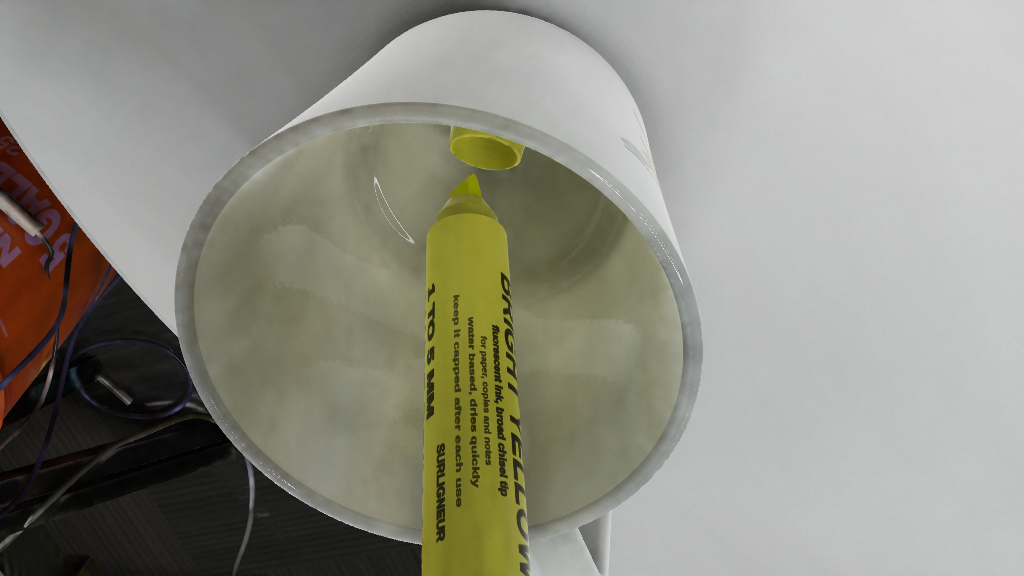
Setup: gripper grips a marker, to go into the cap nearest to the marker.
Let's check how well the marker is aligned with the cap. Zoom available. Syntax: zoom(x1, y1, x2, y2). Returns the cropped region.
zoom(330, 10, 640, 320)
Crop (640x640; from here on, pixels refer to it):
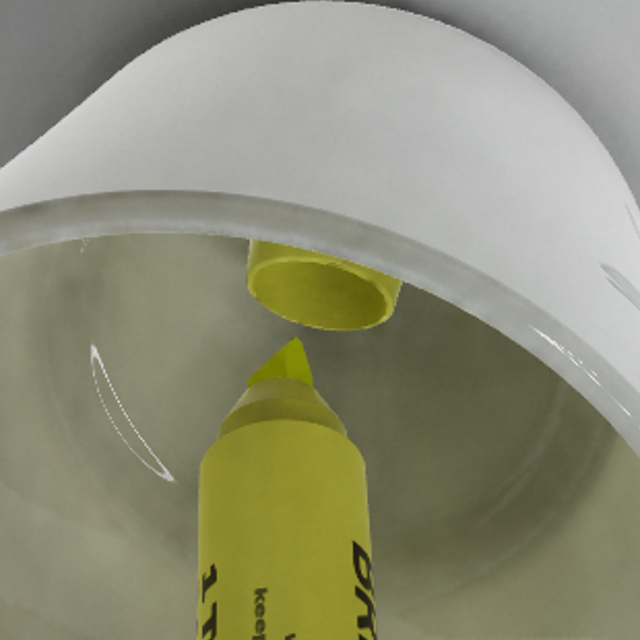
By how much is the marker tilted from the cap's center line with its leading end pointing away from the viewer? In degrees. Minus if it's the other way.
18
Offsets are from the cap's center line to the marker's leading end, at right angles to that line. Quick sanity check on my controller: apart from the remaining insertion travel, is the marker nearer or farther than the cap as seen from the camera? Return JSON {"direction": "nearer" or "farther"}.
{"direction": "nearer"}
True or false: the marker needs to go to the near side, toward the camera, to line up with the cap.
False
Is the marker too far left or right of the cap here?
left
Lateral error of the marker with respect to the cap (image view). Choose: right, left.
Left
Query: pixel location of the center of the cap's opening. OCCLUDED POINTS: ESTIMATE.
[319, 295]
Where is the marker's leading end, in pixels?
[283, 346]
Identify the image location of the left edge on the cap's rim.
[251, 280]
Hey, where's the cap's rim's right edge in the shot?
[387, 310]
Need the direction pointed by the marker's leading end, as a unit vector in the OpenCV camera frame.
[-0.05, -0.81, 0.58]
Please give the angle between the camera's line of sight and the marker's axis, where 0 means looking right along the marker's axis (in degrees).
48
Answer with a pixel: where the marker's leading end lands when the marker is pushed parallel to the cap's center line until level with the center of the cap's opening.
[303, 251]
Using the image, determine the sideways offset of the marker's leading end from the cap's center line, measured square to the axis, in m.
0.0092
